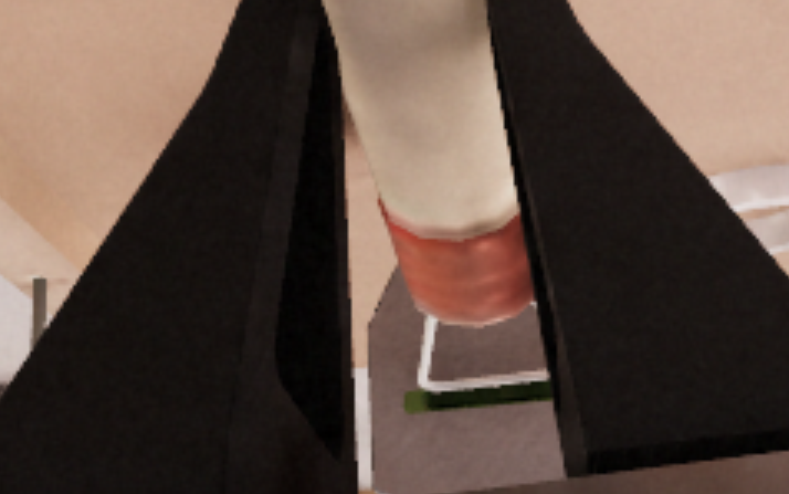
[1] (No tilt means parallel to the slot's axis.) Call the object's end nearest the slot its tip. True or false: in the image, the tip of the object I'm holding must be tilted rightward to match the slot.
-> False
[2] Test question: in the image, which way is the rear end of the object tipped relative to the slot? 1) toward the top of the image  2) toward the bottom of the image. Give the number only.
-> 1
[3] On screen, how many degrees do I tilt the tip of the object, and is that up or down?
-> 8°, up
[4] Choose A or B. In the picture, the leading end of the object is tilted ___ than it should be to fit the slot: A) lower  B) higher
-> A
